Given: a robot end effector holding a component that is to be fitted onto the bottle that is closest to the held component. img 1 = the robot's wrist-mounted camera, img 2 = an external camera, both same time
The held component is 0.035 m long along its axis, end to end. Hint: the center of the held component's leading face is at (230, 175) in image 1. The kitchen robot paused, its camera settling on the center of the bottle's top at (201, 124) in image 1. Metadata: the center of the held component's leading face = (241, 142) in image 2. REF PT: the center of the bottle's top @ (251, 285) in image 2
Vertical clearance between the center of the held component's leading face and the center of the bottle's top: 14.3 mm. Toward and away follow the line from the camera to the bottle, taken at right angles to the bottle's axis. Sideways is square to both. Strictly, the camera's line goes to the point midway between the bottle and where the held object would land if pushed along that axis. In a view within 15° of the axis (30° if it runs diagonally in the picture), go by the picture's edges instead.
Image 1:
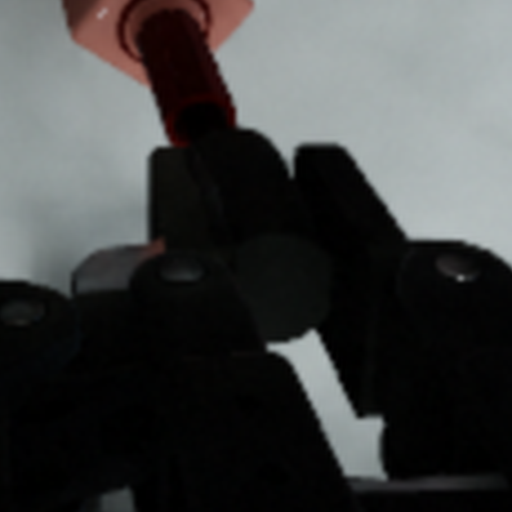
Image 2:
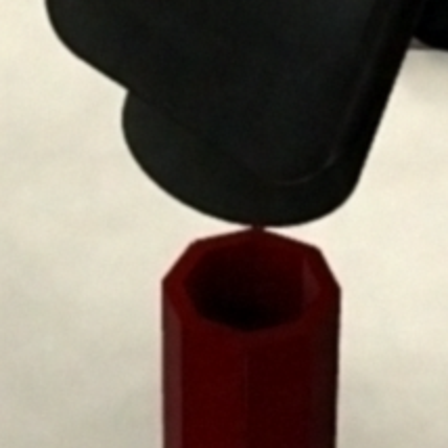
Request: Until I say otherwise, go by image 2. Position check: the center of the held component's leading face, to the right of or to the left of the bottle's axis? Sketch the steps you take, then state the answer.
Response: Leading end at (241, 142), bottle at (251, 285)
Gap along the axis ≈ 14.3 mm
Pushed straight on, it lands at (239, 298)
Its miss has a component of 11.6 px left
Scale that way ≈ 14.16 px/mm
Offset = 11.6 / 14.16 = 0.8 mm
Answer: Left
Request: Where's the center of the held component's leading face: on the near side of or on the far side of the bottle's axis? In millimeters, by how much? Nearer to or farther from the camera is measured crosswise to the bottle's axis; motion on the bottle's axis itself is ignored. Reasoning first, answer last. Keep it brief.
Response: Image 2: leading end at (241, 142), bottle at (251, 285)
Image 1: leading end at (230, 175), bottle at (201, 124)
Let g be the gap along the axis, d the offset away from image 2's camera, and s the offset to the right in image 2
s ≈ -0.8 mm
In image 2 it looks 9.7 mm out along the axis: 0.75 g + 0.67 d = 9.7
In image 1 it looks 1.5 mm across the axis (right is positive): -0.96 d - 0.26 s = 1.5
Solving: g = 14.1 mm, d = -1.3 mm
Answer: Near side, 1.3 mm
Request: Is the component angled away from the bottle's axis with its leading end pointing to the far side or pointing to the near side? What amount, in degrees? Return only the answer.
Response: Far side, 3 degrees
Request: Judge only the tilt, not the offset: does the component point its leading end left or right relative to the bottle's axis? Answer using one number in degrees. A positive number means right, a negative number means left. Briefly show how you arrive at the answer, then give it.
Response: Leading end at (241, 142)
10 mm back along its center line: (277, 34)
If it were straight, that would be at (242, 25)
The difference has a component of 35.3 px right
At about 15.11 px/mm, that's 35.3 / 15.11 = 2.3 mm
Its rear end leans asin(2.3 / 10) = 13° that way, so its leading end points left
Answer: -13
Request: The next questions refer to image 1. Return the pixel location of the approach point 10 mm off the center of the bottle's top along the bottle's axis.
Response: (214, 160)
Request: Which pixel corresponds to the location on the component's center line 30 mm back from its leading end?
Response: (267, 272)
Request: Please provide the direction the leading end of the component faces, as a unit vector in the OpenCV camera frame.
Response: [-0.02, -0.33, 0.95]
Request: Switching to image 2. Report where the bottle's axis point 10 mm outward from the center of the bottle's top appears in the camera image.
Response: (252, 177)
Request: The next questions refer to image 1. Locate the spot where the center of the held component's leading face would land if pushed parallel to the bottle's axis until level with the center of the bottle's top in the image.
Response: (210, 123)
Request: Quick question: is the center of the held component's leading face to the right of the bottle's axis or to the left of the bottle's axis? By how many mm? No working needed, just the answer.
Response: Right, 1.5 mm
